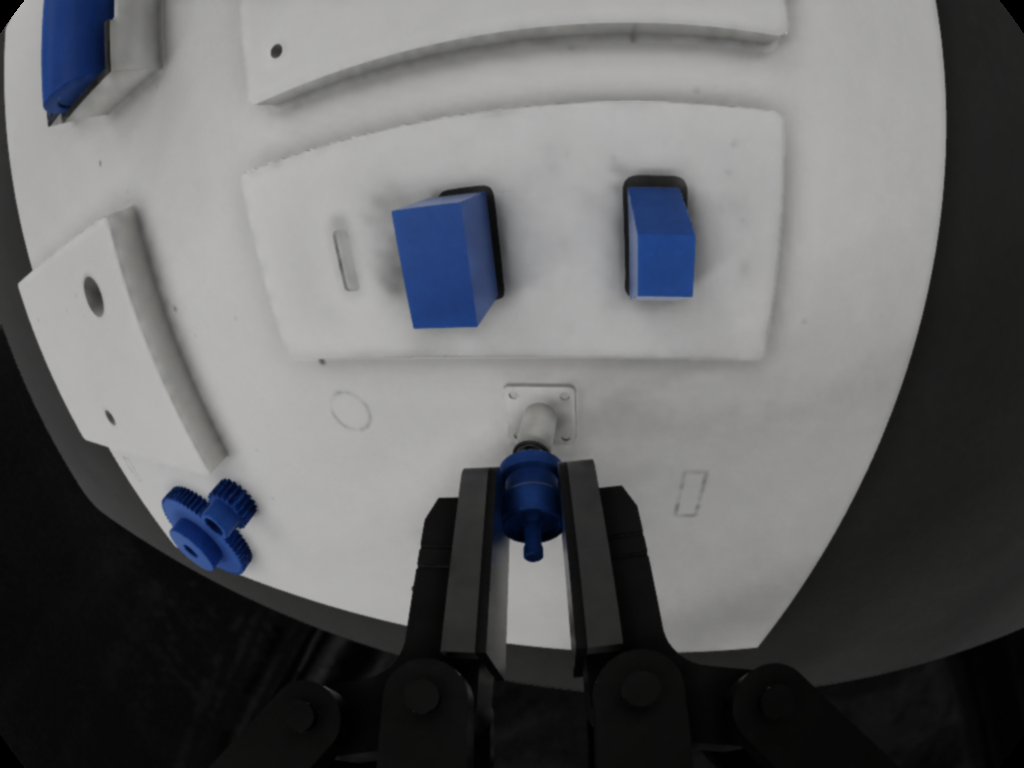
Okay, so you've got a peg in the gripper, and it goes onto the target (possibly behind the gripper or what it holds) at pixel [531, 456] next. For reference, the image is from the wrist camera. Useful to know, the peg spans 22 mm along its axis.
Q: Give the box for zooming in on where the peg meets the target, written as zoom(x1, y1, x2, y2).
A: zoom(460, 410, 620, 570)
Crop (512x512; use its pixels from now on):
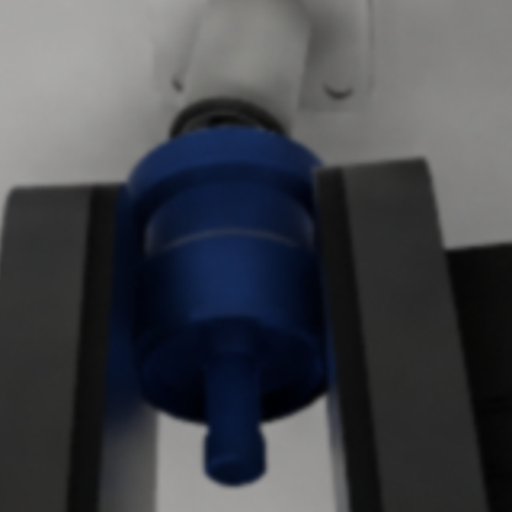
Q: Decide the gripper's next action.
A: Swing the peg's rear end 11° left and 4° closer to the camera, pivoting on its leading end. Shift the peg 0.1 cm left and 0.2 cm closer to the camera. Then guide it straight on.
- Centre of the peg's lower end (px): (228, 193)
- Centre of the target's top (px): (227, 150)
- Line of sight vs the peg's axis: 48°
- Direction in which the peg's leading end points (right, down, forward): [0.01, -0.60, 0.80]
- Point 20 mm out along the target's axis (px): (174, 369)
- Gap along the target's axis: 0.3 cm
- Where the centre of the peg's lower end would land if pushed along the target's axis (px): (234, 168)
